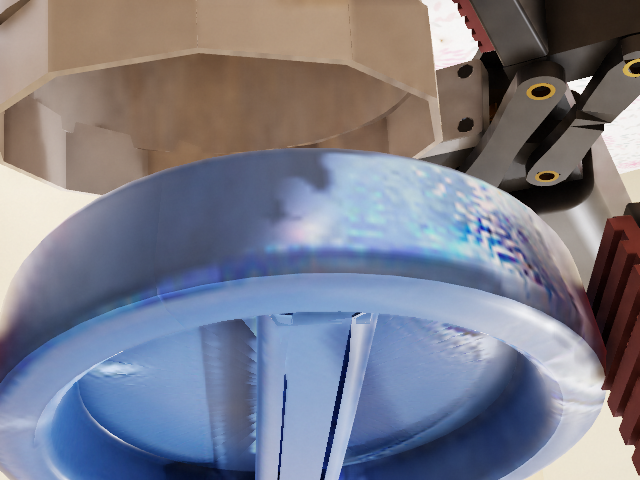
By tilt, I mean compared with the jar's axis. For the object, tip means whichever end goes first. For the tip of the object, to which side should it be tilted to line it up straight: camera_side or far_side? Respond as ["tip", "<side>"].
["tip", "camera_side"]

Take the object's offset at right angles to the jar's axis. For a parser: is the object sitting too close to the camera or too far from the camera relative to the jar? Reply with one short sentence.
It is too close to the camera.

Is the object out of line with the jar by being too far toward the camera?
Yes

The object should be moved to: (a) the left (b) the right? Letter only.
a
